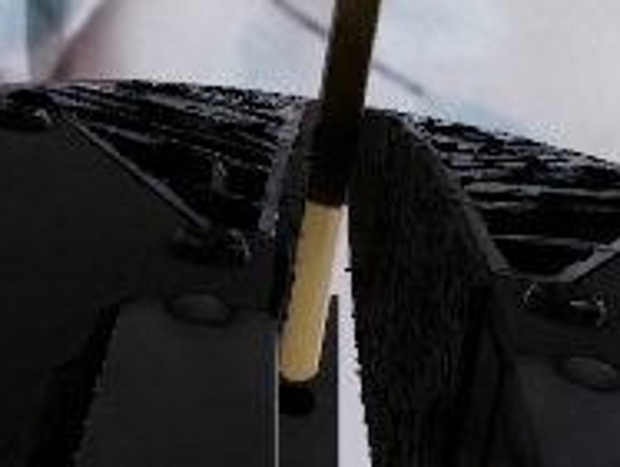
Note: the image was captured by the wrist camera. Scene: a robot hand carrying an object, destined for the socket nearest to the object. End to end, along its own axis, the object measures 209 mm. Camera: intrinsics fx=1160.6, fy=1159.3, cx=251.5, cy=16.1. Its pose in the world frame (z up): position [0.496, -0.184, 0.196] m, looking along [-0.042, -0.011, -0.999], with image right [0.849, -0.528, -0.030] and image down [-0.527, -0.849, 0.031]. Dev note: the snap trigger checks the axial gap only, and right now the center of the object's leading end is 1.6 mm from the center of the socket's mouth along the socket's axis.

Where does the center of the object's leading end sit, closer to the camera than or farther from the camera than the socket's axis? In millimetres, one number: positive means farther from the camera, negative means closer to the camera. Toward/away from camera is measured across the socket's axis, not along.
3.3
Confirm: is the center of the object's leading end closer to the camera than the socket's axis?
No
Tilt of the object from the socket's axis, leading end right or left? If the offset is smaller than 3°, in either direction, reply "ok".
ok
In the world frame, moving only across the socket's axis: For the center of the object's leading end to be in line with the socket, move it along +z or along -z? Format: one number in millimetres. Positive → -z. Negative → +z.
-3.2
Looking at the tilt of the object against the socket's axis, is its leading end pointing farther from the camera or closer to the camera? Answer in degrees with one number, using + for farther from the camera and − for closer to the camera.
-6
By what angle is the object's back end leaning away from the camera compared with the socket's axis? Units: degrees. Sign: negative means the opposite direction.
6
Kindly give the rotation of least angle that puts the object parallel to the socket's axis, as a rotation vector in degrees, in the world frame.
[4, -4, 1]
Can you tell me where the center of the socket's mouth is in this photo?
x=290, y=399
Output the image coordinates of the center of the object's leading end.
x=294, y=372
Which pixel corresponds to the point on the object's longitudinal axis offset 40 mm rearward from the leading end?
x=347, y=64
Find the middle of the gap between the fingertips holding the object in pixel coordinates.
x=332, y=146
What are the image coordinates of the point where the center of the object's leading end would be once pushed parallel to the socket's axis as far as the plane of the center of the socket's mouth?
x=292, y=383
